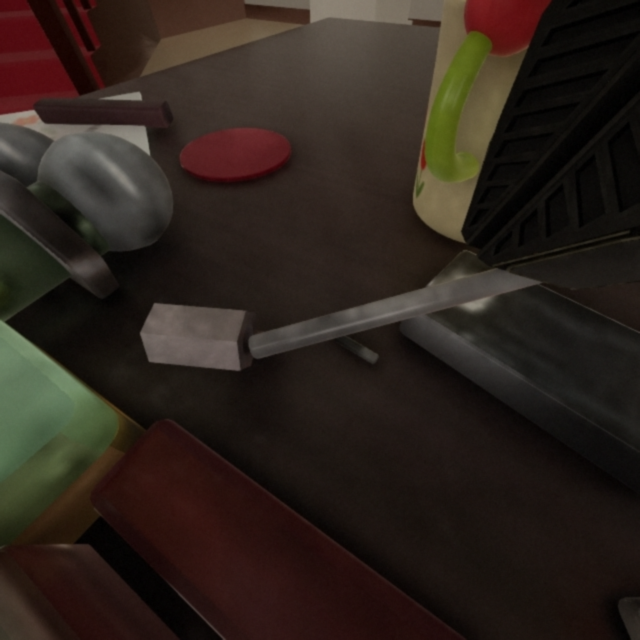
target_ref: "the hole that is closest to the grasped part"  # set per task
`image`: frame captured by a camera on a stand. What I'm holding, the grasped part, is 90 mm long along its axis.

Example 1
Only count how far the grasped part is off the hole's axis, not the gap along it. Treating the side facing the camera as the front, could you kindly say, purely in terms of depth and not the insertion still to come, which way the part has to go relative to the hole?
Toward the back
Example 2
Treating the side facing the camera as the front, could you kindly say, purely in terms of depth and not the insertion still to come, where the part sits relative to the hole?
In front of it
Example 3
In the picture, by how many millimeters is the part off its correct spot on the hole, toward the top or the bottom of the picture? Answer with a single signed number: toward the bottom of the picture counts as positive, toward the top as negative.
+2.1 mm
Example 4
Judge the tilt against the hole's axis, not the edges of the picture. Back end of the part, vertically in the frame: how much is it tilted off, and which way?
20°, up
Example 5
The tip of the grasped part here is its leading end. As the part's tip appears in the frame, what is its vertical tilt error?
Tip tilted down
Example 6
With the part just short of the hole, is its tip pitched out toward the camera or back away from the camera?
Back away from the camera
